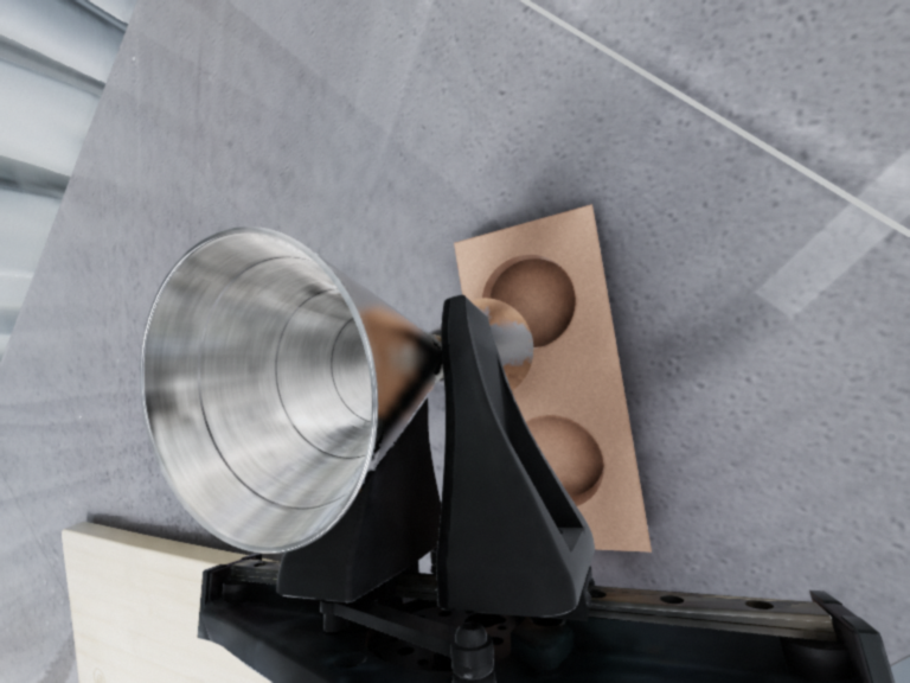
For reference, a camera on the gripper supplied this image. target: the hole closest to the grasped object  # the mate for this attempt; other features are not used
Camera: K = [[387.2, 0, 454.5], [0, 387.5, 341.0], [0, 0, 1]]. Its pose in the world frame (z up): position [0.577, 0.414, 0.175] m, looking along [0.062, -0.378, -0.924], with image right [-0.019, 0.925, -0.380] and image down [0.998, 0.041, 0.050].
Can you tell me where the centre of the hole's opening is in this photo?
(526, 302)
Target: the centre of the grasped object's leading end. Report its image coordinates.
(483, 348)
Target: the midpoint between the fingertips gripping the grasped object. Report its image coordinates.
(430, 311)
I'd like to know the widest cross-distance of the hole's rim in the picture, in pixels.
96 px
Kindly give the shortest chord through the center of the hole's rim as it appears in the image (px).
92 px
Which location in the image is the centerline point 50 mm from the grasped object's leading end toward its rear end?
(430, 357)
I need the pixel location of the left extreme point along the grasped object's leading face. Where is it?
(438, 347)
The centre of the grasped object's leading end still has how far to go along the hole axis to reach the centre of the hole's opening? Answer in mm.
Hard to tell from nearly end-on: probably 19 to 39 mm. A look from the side would help.
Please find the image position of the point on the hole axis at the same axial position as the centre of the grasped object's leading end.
(509, 298)
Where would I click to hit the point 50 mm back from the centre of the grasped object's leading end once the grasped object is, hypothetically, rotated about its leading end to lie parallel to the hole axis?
(430, 359)
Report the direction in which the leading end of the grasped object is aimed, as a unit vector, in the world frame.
[0.01, 0.00, -1.00]
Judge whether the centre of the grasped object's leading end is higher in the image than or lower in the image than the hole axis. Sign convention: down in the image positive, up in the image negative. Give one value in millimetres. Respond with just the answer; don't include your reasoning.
20.3
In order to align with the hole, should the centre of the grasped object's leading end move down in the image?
No
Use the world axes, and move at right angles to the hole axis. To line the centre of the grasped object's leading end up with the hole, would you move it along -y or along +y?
+y
